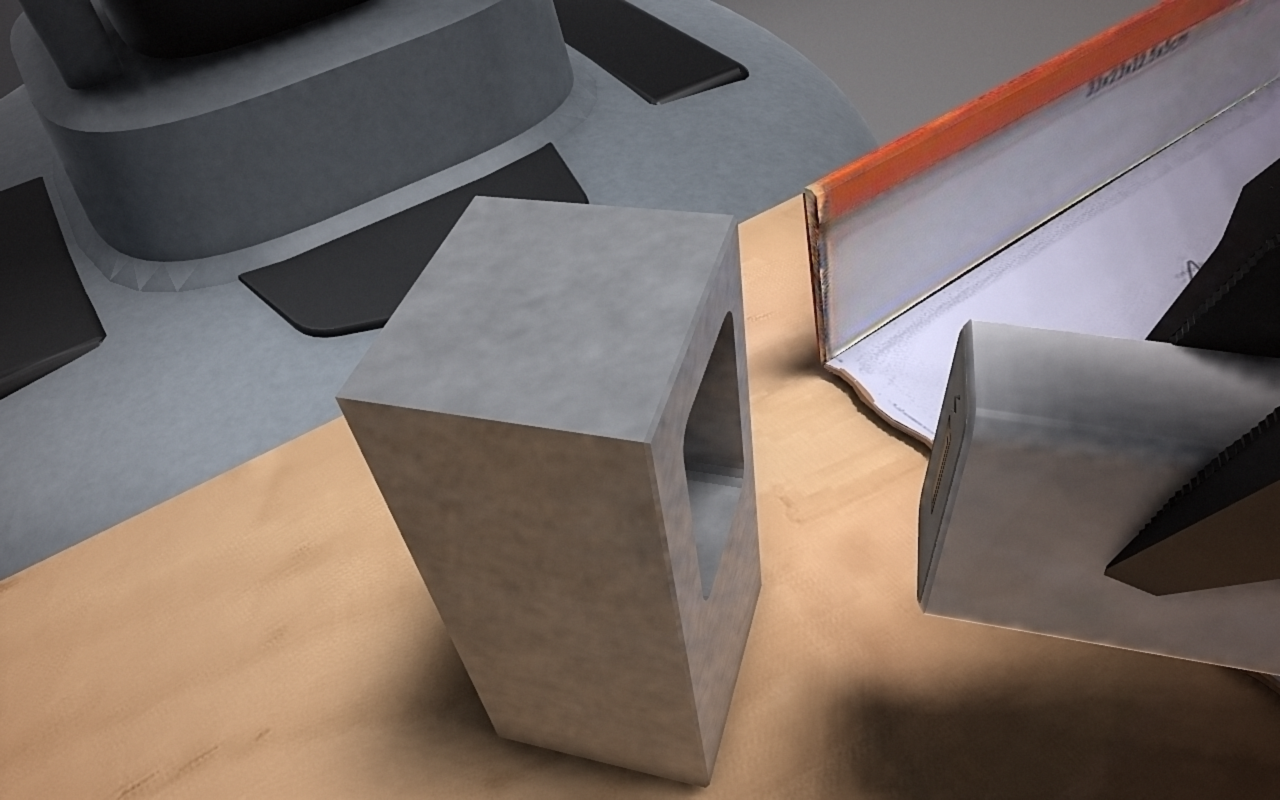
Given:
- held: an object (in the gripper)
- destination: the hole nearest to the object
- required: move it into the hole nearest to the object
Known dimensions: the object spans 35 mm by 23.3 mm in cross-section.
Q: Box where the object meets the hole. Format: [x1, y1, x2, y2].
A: [490, 50, 1180, 740]
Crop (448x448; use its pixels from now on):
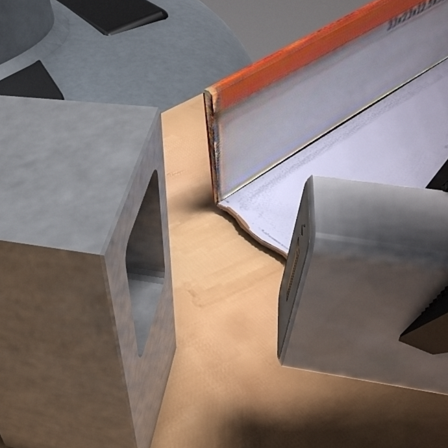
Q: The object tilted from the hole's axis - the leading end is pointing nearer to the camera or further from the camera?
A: Nearer
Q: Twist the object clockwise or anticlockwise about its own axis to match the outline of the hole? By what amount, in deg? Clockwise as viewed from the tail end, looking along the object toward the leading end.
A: Anticlockwise, 8.5°
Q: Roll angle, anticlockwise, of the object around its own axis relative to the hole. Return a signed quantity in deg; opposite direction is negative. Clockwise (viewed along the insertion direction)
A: -8.5
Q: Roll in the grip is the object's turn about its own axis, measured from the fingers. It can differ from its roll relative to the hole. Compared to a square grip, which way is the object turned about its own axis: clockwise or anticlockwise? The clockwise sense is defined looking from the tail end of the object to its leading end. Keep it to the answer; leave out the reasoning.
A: Clockwise
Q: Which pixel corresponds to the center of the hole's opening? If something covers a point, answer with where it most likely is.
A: [147, 266]
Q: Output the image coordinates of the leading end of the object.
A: [291, 271]
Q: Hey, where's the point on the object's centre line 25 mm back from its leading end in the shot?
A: [423, 290]
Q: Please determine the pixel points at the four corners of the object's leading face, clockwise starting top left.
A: [307, 166], [310, 240], [275, 372], [277, 294]
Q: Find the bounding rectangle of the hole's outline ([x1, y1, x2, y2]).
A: [123, 161, 165, 364]
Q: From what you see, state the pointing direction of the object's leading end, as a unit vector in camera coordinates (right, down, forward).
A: [-0.97, -0.14, 0.18]
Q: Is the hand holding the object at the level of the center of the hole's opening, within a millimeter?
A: No
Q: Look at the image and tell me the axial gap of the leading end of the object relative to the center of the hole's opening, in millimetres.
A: 29.1 mm
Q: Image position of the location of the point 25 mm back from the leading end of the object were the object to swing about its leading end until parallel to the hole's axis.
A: [427, 290]
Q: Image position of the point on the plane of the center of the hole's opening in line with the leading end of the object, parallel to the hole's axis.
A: [149, 251]
